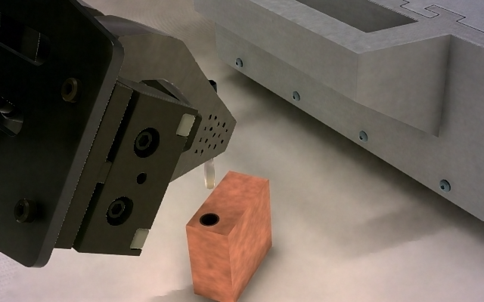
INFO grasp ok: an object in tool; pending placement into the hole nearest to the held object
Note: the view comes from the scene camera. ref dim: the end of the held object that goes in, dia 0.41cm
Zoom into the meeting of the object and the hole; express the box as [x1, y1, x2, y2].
[170, 150, 270, 250]
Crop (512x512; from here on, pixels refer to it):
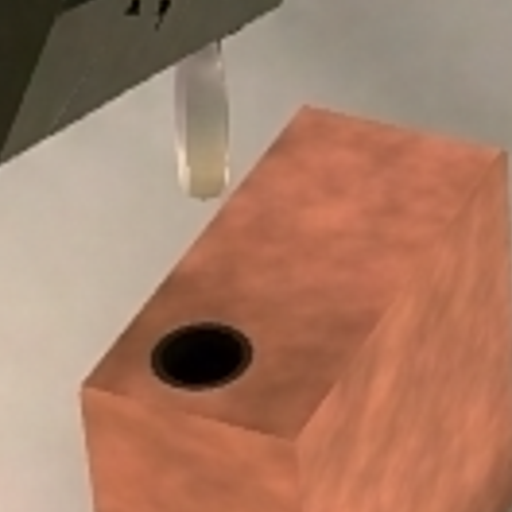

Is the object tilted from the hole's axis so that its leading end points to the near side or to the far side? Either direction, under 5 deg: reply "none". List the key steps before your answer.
If it were straight, the object would be seen about 53° from end-on
It's seen about 56° from end-on
Its top leans 56 - 53 = 3° to the far side, so its leading end points to the near side
=> none

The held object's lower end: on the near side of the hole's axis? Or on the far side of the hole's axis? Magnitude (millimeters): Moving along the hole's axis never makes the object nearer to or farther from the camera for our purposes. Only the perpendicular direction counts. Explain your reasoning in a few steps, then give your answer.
Leading end at (204,192), hole at (201,356)
Gap along the axis ≈ 9.8 mm
Pushed straight in, it lands at (214,298)
Its miss has a component of 56.5 px to the far side
Scale that way ≈ 8.52 px/mm
Offset = 56.5 / 8.52 = 6.6 mm
=> far side, 6.6 mm

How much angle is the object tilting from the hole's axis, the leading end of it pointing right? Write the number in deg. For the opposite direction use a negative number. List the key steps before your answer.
Leading end at (204,192)
10 mm back along its center line: (201,76)
If it were straight, that would be at (193,81)
The difference has a component of 9.3 px right
At about 13.99 px/mm, that's 9.3 / 13.99 = 0.7 mm
Its top leans asin(0.7 / 10) = 4° that way, so its leading end points left
=> -4

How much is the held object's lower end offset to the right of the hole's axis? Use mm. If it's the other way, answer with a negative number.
1.4

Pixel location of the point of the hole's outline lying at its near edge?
(204,383)

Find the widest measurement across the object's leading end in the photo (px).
49 px

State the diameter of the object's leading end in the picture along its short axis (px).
27 px

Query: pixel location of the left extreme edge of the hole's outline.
(159,360)

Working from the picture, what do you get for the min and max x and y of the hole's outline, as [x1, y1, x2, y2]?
[159, 329, 243, 383]

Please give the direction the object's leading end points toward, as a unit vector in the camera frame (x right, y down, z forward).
[0.00, 0.86, 0.52]

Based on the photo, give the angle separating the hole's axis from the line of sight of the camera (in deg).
51 deg

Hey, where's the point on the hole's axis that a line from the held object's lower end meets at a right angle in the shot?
(190,250)
